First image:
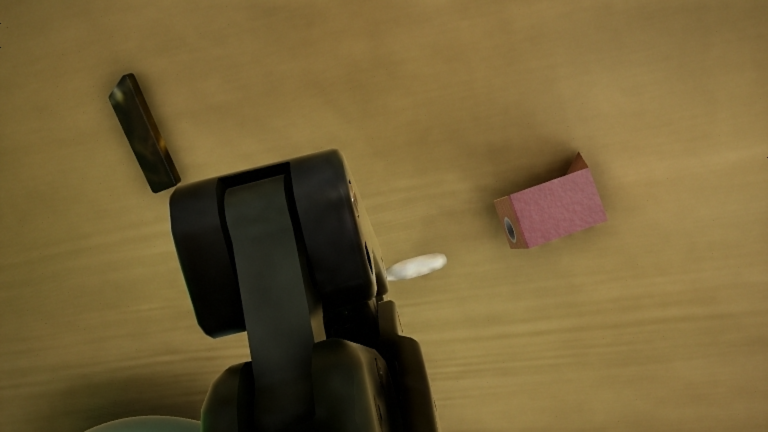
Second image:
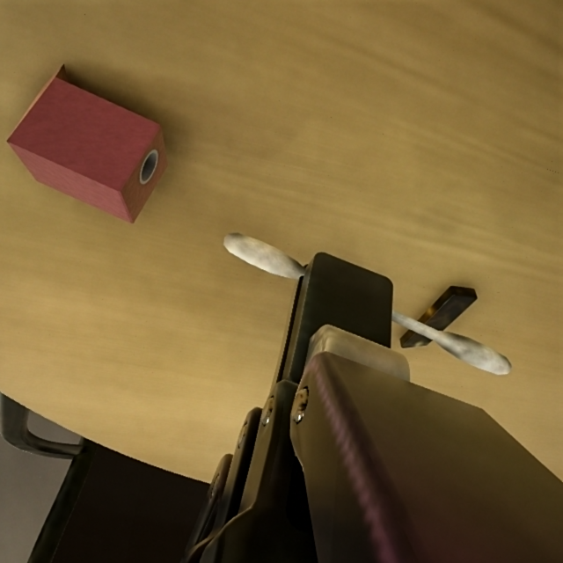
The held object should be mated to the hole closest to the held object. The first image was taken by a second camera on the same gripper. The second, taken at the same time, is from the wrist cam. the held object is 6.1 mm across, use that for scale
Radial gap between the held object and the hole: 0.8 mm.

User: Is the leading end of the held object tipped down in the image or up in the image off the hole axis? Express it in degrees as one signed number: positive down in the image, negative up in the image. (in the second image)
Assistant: -1
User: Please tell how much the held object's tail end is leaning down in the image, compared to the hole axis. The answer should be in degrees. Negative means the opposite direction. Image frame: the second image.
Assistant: 1
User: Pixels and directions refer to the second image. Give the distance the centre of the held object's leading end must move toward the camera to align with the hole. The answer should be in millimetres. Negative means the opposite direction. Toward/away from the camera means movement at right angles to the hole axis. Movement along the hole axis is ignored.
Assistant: -5.0
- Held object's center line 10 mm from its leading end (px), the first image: [417, 266]
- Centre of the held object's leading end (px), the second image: [224, 237]
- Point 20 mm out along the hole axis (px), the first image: [456, 248]
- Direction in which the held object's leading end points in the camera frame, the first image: [0.96, -0.27, 0.05]
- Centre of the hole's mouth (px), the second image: [149, 167]
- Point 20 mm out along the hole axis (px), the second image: [220, 199]
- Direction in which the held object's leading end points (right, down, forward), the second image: [-0.91, -0.41, -0.09]
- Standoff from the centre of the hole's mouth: 25.5 mm
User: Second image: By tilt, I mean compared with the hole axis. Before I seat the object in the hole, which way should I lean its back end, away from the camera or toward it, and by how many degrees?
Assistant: Toward the camera, by 4 degrees.
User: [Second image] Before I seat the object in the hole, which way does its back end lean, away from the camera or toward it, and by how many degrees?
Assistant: Away from the camera, by 4 degrees.
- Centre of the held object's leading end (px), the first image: [446, 258]
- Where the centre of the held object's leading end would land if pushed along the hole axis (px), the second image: [129, 195]
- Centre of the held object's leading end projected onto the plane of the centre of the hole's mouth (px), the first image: [519, 232]
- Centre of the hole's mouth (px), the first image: [510, 229]
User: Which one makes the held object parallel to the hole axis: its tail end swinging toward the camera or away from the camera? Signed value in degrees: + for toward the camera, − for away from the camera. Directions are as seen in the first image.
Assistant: 1
